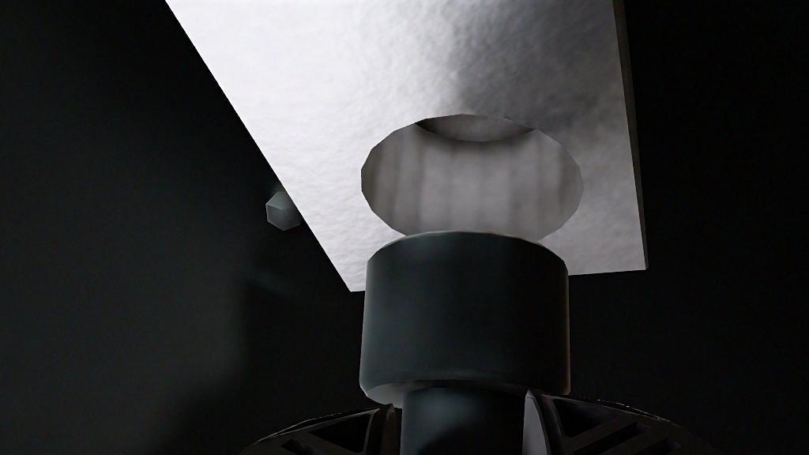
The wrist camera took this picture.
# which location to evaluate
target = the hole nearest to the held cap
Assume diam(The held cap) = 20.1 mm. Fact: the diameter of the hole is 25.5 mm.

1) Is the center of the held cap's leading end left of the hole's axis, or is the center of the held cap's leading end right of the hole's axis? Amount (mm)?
0.0 mm
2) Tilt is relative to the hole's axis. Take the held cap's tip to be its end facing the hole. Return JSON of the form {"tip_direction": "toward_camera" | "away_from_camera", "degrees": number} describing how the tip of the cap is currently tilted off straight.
{"tip_direction": "toward_camera", "degrees": 14}
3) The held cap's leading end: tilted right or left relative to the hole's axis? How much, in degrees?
Left, 2°
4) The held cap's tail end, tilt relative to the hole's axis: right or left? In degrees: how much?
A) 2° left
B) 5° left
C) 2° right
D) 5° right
C
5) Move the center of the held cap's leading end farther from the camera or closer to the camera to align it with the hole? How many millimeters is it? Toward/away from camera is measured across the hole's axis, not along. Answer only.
Farther, 5.0 mm
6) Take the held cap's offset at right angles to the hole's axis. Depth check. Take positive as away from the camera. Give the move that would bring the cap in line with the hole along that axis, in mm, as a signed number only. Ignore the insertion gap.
+5.0
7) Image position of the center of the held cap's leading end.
[466, 262]
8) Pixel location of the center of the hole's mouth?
[470, 190]
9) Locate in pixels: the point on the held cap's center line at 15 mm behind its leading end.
[463, 409]
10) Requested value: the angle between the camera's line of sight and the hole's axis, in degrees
52°
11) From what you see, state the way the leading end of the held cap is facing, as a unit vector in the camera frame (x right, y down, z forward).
[0.05, -0.93, 0.36]
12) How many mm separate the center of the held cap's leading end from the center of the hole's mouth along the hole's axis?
13.2 mm
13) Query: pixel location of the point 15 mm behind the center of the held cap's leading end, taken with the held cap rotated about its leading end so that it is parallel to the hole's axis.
[458, 397]
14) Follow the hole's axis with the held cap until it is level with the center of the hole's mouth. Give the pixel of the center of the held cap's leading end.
[472, 162]
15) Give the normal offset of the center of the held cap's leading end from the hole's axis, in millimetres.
5.0 mm
